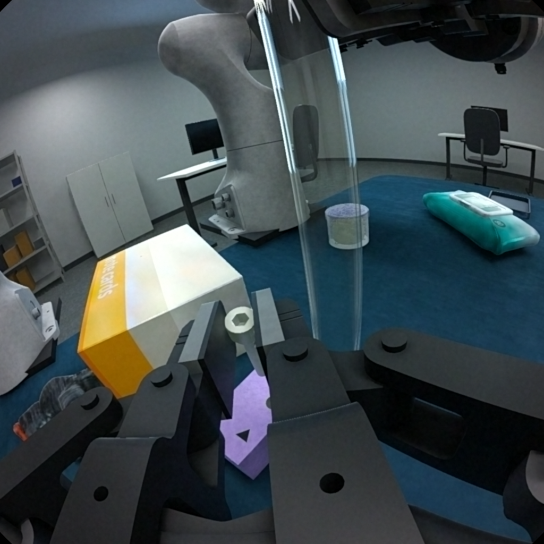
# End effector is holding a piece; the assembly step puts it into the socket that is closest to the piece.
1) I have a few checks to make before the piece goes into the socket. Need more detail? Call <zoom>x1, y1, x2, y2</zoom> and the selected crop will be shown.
<zoom>200, 290, 350, 440</zoom>
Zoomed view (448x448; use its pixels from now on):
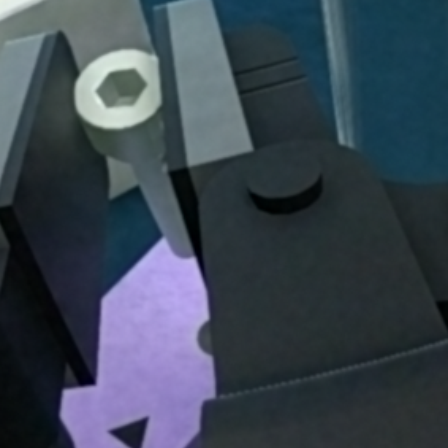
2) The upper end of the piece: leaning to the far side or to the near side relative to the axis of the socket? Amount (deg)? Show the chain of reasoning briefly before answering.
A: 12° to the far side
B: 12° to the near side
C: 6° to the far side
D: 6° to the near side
Lower end at (187, 244)
30 mm back along its center line: (143, 142)
If it were straight, that would be at (140, 107)
The difference has a component of 30.6 px to the near side
At about 5.05 px/mm, that's 30.6 / 5.05 = 6.1 mm
Its upper end leans asin(6.1 / 30) = 12° that way, so its lower end points to the far side
So: B
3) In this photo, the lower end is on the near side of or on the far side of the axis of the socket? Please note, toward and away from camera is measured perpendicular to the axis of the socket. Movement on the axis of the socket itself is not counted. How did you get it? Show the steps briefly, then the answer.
Lower end at (187, 244), socket at (221, 335)
Gap along the axis ≈ 32.3 mm
Pushed straight in, it lands at (223, 344)
Its miss has a component of 8.9 px to the near side
Scale that way ≈ 4.35 px/mm
Offset = 8.9 / 4.35 = 2.0 mm
So: Near side
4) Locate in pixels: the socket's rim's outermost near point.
(229, 355)
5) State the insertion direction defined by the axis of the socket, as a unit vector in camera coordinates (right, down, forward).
[0.18, 0.85, 0.50]
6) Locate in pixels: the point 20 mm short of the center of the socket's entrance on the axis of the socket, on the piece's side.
(200, 277)
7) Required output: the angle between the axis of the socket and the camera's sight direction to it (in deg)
32
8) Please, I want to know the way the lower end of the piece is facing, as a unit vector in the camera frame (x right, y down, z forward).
[0.16, 0.73, 0.66]
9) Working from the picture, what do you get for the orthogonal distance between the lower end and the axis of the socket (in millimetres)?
2.1
